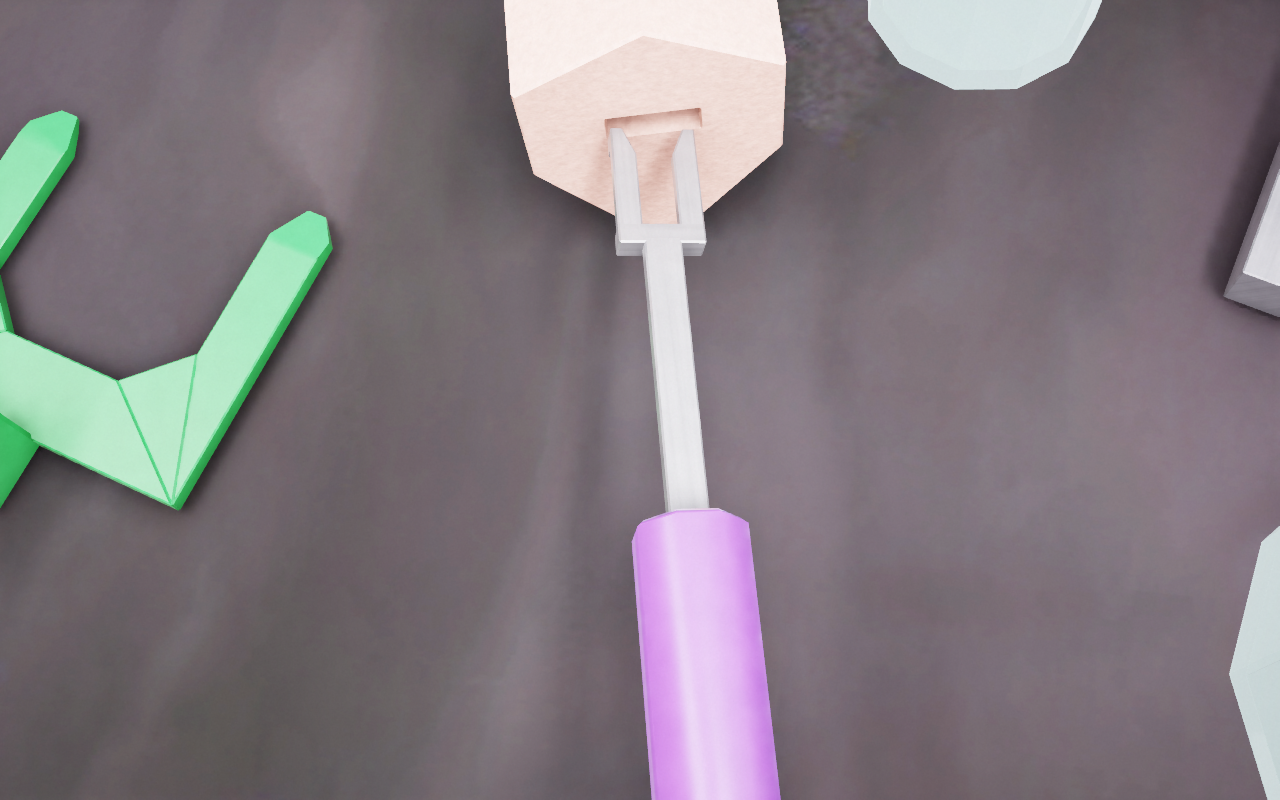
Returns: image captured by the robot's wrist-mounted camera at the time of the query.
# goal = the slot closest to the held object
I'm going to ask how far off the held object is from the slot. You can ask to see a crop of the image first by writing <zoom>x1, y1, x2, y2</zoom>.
<zoom>360, 0, 820, 460</zoom>
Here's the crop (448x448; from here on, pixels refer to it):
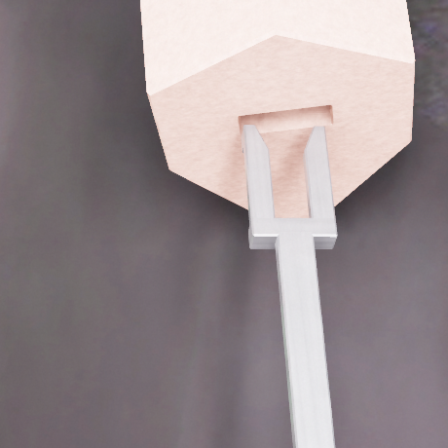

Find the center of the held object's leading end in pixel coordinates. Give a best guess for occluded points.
(282, 131)

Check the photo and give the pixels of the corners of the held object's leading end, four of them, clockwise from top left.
(243, 123), (325, 124), (321, 139), (240, 138)

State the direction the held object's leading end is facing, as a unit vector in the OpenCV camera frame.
[-0.08, -0.90, 0.42]

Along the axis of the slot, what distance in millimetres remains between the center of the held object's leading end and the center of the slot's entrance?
2.3 mm

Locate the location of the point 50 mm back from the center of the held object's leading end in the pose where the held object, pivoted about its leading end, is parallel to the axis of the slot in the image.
(313, 406)

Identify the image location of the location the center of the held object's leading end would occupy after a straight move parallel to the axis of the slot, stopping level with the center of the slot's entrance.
(281, 120)

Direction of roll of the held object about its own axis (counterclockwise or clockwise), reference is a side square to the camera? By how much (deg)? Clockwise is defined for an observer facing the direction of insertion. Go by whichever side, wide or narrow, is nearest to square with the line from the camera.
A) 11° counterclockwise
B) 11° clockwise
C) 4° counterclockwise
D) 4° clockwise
B

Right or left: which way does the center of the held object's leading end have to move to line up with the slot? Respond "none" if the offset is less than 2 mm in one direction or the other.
none

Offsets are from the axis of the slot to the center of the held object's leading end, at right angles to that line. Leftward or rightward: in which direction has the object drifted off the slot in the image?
Leftward

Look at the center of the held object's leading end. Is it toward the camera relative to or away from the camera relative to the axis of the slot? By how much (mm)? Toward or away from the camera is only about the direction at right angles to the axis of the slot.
toward, 0.3 mm

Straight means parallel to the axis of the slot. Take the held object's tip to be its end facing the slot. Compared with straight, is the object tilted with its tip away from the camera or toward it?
It's tilted with its tip away from the camera.

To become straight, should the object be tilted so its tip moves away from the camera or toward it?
It should be tilted so its tip moves toward the camera.

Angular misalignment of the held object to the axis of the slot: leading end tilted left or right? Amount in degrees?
right, 1°

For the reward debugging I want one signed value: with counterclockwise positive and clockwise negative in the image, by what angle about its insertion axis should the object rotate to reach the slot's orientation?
12°
